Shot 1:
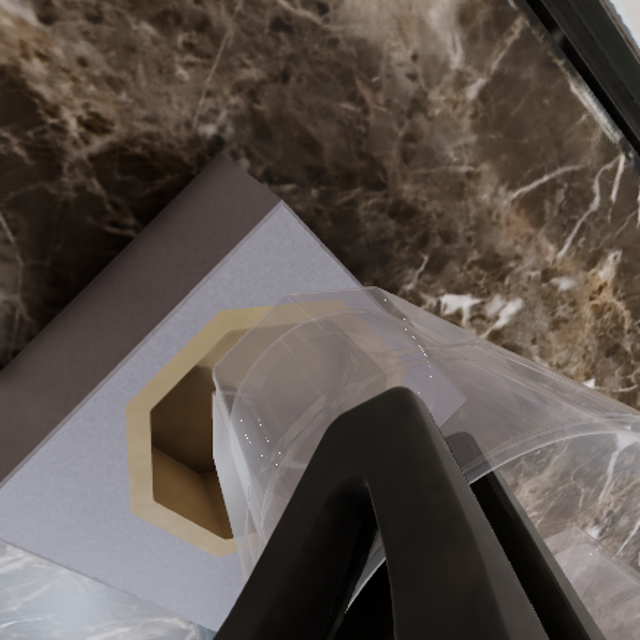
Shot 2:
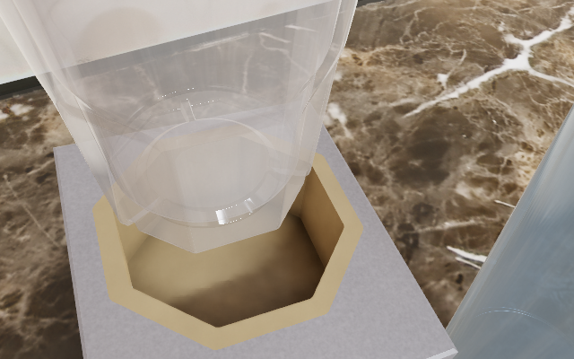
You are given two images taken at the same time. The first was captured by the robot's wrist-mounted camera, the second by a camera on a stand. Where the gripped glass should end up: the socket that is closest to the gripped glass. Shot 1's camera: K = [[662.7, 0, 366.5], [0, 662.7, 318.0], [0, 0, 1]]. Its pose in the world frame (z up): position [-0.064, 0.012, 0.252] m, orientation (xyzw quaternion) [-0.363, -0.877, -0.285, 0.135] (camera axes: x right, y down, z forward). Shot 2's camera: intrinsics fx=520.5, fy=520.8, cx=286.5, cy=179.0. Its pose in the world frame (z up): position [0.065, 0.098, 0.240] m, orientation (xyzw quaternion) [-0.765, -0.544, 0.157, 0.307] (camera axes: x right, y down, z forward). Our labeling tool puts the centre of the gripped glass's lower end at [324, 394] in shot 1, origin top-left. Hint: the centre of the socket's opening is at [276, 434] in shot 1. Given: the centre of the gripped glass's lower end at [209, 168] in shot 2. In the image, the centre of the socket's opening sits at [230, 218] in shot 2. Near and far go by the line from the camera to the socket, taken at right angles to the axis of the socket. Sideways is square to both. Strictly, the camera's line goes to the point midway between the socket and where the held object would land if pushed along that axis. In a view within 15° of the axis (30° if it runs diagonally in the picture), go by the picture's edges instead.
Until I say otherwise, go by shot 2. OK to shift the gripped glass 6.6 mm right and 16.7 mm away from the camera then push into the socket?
Not yet. That move goes the wrong way. Swing the gripped glass's back end 3° right, pivoting on its leading end. Move the gripped glass 6.6 mm right and 16.7 mm toward the camera. Then slide it straight in.
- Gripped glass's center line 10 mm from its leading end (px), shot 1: [338, 411]
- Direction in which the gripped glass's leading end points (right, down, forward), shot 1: [-0.42, -0.36, 0.83]
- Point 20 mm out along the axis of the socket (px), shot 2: [230, 177]
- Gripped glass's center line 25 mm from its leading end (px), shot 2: [202, 112]
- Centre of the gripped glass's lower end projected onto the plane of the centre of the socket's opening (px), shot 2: [209, 177]
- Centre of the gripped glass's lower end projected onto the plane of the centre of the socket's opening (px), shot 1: [317, 385]
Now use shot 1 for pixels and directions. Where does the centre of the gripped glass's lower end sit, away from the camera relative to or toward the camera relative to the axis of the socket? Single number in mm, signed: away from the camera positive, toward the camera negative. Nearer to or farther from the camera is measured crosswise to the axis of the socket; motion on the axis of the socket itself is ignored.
-5.7
